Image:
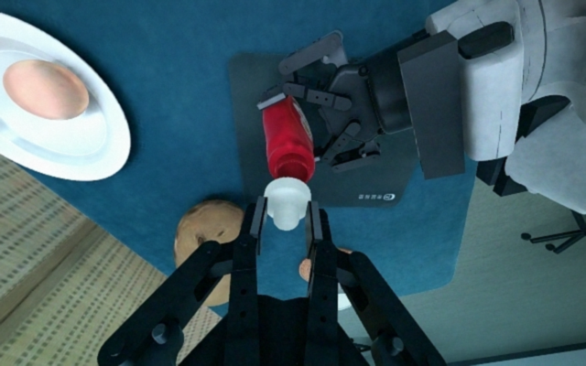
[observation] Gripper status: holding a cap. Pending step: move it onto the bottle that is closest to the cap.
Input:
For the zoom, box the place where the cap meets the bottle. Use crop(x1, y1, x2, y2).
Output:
crop(230, 140, 350, 260)
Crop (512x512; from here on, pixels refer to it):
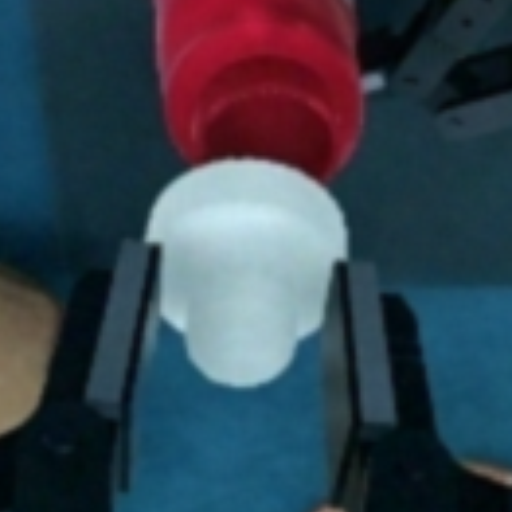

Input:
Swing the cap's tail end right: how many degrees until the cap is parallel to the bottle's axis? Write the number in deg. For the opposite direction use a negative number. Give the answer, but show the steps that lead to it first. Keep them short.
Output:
Leading end at (247,236)
30 mm back along its center line: (239,354)
If it were straight, that would be at (252,348)
The difference has a component of 12.7 px left
At about 5.9 px/mm, that's 12.7 / 5.9 = 2.2 mm
Its tail end leans asin(2.2 / 30) = 4° that way, so its leading end points right
Final answer: +4

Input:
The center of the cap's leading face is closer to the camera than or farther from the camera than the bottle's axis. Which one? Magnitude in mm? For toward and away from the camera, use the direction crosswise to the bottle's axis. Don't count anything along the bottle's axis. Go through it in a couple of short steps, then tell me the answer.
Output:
Leading end at (247,236), bottle at (268,150)
Gap along the axis ≈ 11.8 mm
Pushed straight on, it lands at (245,200)
Its miss has a component of 48.4 px farther from the camera
Scale that way ≈ 4.02 px/mm
Offset = 48.4 / 4.02 = 12.0 mm
Final answer: Farther, 12.0 mm

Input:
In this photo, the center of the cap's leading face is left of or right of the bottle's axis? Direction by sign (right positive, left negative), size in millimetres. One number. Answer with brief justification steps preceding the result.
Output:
Leading end at (247,236), bottle at (268,150)
Gap along the axis ≈ 11.8 mm
Pushed straight on, it lands at (245,200)
Its miss has a component of 25.5 px left
Scale that way ≈ 4.92 px/mm
Offset = 25.5 / 4.92 = 5.2 mm
Final answer: -5.2

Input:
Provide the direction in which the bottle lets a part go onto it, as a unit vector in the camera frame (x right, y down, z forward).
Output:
[-0.05, -0.58, 0.81]

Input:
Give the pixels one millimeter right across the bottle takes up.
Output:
5.0

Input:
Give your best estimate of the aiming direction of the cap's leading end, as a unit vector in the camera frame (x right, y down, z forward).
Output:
[0.02, -0.63, 0.78]
